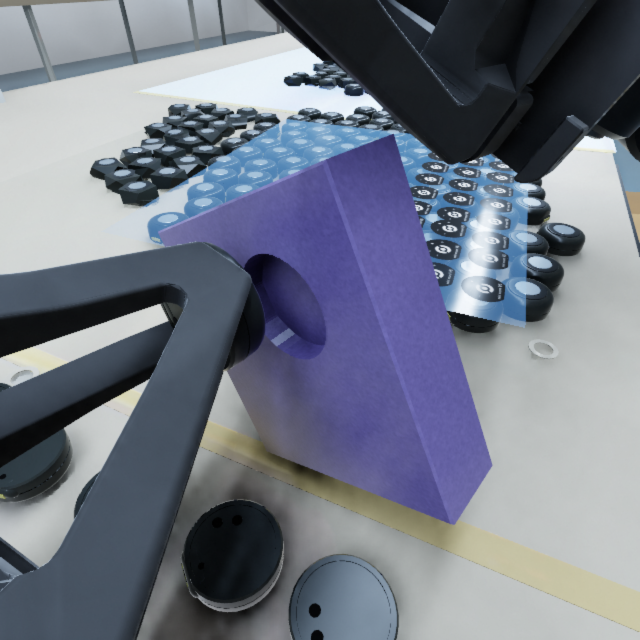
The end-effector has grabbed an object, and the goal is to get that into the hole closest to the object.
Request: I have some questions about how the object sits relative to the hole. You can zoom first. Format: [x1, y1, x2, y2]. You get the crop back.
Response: [150, 90, 430, 370]
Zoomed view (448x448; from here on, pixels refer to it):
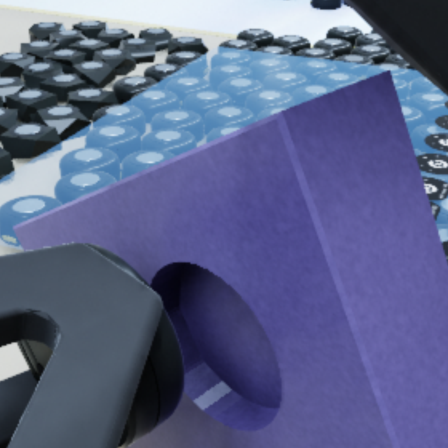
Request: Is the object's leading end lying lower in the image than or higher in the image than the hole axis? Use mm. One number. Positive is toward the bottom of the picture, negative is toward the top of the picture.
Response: -9.4
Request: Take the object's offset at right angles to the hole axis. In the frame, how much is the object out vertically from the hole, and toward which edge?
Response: 9.4 mm, toward the top edge
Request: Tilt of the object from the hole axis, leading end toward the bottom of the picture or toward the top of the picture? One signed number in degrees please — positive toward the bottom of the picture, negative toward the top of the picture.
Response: 0
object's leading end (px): (134, 324)
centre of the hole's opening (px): (209, 350)
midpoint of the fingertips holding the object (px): (109, 333)
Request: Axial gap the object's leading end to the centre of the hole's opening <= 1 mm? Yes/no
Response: no
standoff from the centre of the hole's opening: 9.9 mm
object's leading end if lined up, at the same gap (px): (163, 379)
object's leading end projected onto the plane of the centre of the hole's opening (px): (182, 298)
